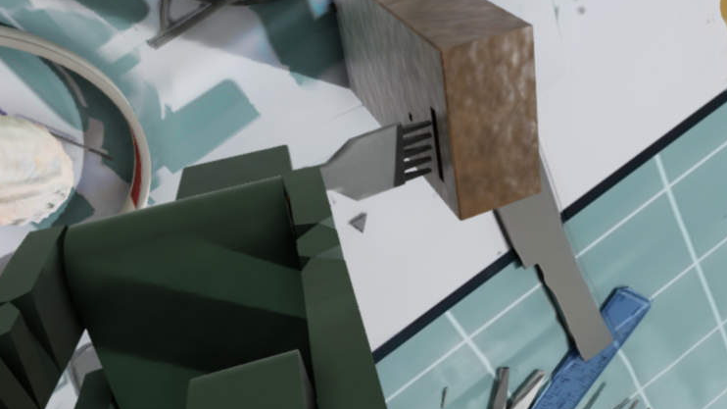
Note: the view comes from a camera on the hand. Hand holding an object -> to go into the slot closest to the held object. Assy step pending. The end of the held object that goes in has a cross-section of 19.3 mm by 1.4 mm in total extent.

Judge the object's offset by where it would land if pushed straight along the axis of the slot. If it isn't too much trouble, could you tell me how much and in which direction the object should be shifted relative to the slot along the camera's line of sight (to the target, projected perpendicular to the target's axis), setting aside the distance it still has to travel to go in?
3 mm toward the camera
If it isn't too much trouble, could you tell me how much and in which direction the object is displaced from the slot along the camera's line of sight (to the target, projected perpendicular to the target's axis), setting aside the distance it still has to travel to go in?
3 mm away from the camera
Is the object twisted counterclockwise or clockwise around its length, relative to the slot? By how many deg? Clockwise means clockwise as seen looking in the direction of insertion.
8° clockwise
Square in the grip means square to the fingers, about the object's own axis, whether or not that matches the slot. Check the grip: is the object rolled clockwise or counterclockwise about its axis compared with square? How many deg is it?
14° clockwise
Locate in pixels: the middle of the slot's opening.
(437, 145)
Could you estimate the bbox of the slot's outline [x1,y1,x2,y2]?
[430, 105, 444, 183]
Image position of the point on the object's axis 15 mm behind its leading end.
(376, 162)
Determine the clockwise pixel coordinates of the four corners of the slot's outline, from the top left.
(430, 105), (435, 110), (444, 183), (439, 178)
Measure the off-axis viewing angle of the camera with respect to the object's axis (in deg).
72
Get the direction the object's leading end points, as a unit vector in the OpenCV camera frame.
[0.90, -0.27, 0.35]
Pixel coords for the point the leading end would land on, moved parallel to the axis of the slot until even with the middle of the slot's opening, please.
(433, 145)
